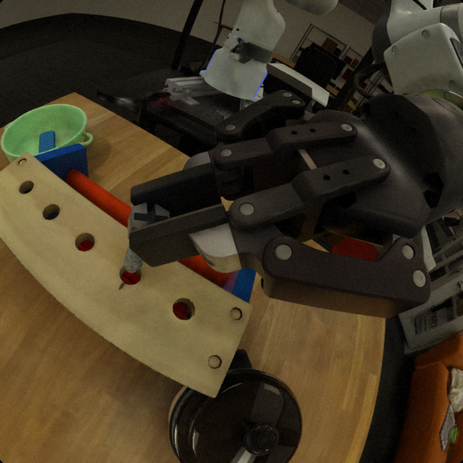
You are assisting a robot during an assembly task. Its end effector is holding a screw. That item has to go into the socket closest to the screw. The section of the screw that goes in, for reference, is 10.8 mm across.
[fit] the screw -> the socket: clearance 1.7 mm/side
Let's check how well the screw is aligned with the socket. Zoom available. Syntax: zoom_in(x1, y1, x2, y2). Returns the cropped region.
zoom_in(100, 230, 200, 330)
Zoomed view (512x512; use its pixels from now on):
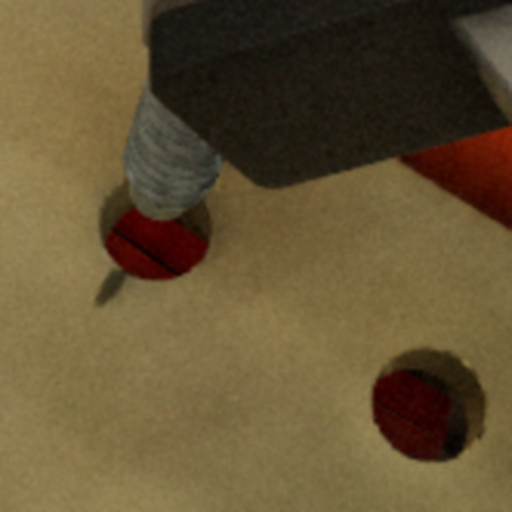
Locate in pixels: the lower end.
(158, 193)
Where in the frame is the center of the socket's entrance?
(156, 225)
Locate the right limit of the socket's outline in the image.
(212, 224)
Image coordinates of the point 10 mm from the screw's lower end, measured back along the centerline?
(173, 157)
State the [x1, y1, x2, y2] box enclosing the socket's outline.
[100, 172, 211, 280]
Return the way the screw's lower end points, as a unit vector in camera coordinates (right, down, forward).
[-0.52, 0.53, 0.67]
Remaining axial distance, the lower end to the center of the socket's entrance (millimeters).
10.3 mm
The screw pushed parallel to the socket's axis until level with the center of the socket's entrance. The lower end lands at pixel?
(159, 226)
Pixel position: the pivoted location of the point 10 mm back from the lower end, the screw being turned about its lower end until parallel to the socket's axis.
(158, 157)
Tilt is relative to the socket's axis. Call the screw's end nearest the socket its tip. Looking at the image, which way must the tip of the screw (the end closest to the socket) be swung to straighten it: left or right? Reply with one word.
right
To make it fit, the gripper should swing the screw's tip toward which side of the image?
Right
